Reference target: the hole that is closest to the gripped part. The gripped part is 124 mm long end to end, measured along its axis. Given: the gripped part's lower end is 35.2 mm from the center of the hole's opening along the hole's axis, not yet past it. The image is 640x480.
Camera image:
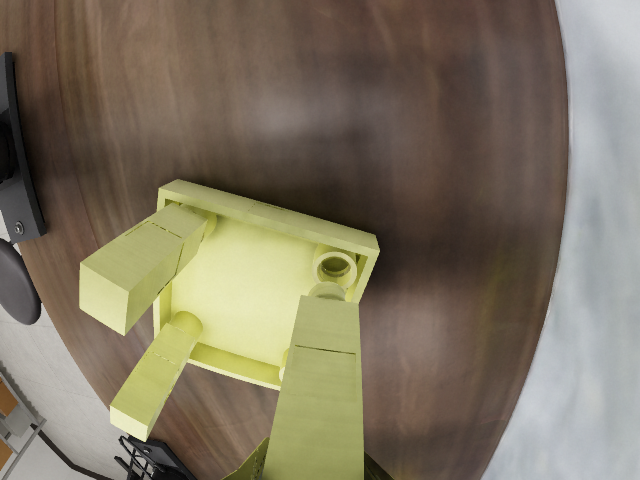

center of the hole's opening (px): (334, 272)
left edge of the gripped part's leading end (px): (310, 293)
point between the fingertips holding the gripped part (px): (312, 439)
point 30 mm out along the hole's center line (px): (333, 295)
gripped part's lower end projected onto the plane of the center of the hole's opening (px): (329, 267)
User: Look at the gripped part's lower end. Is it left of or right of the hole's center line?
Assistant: left
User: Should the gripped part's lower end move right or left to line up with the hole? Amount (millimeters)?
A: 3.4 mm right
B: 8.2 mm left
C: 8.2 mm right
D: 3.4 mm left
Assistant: A
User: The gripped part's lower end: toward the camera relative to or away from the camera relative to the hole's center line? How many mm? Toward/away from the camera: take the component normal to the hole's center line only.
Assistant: toward, 3.3 mm
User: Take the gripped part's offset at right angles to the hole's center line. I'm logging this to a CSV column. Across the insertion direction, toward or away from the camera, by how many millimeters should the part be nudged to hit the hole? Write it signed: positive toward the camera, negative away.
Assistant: -3.3
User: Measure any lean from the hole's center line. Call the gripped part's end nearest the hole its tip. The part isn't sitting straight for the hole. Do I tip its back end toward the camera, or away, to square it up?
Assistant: Toward
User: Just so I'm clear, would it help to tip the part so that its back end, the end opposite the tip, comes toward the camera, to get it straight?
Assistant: Yes
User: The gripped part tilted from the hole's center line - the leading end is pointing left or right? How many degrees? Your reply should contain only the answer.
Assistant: right, 0.9°
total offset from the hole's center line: 4.8 mm
